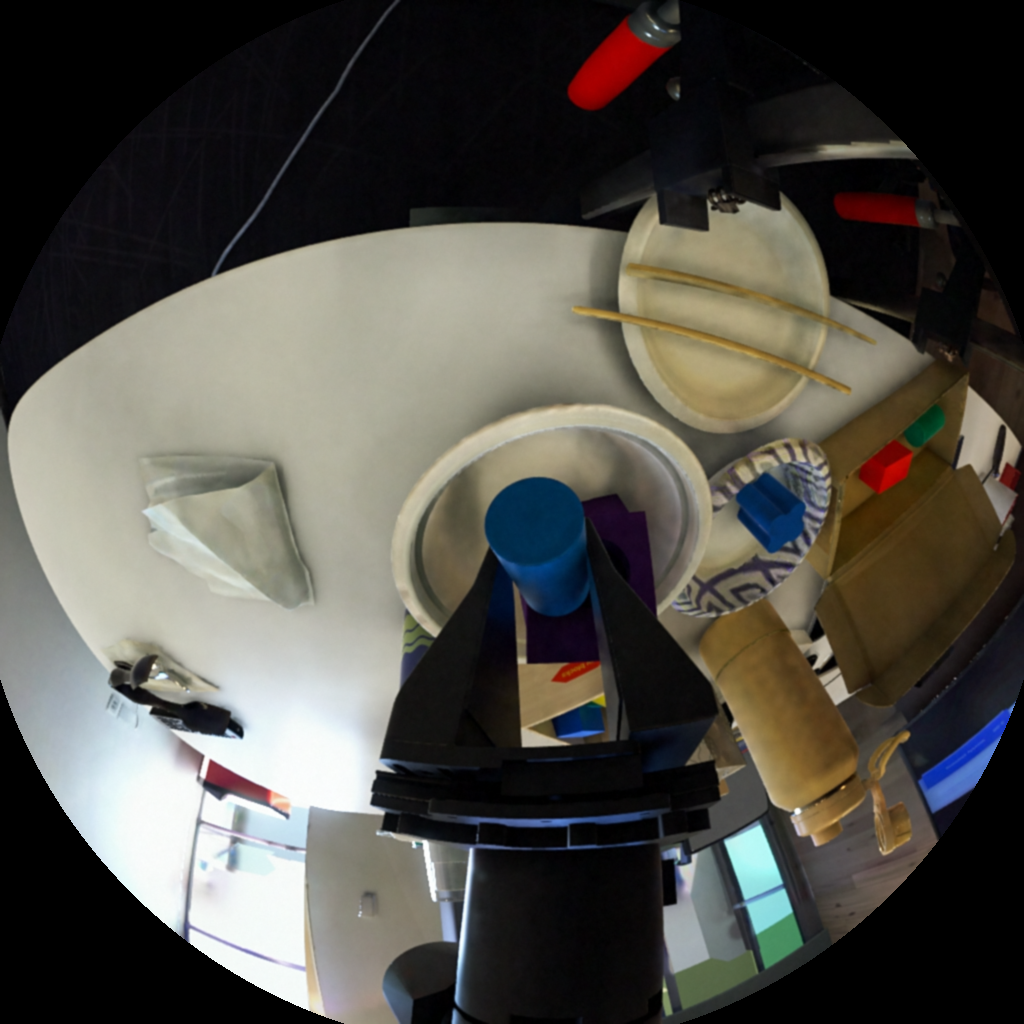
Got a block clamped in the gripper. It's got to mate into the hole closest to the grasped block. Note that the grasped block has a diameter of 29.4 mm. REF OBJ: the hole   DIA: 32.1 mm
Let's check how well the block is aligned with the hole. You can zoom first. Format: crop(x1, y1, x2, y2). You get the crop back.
crop(420, 470, 680, 730)
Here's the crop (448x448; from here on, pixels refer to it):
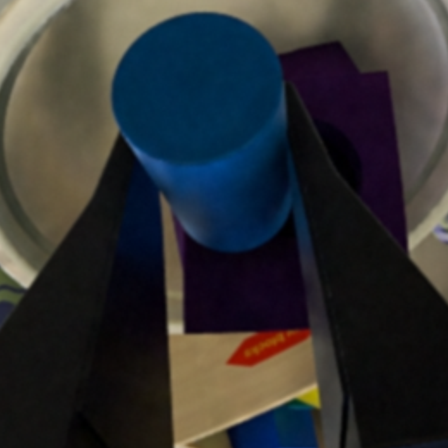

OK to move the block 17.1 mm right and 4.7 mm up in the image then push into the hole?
Not yet. Tilt the block's back end 7° down in the image, pivoting on its leading end. Then make that move, and guide it straight in.
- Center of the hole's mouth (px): [300, 176]
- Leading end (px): [233, 195]
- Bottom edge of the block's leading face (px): [234, 252]
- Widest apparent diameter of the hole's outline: 125 px
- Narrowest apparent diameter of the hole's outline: 121 px
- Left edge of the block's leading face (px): [175, 199]
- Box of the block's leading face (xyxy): [175, 141, 292, 252]
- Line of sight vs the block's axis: 20°
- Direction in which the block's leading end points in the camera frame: [0.21, 0.49, 0.84]

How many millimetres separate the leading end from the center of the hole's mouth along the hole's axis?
Can't tell exactly when looking along the axis: probably 0 to 6 mm. A look from the side would help.
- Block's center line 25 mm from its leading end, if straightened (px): [224, 171]
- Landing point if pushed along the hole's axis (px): [234, 198]
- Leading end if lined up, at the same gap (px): [301, 173]
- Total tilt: 7°
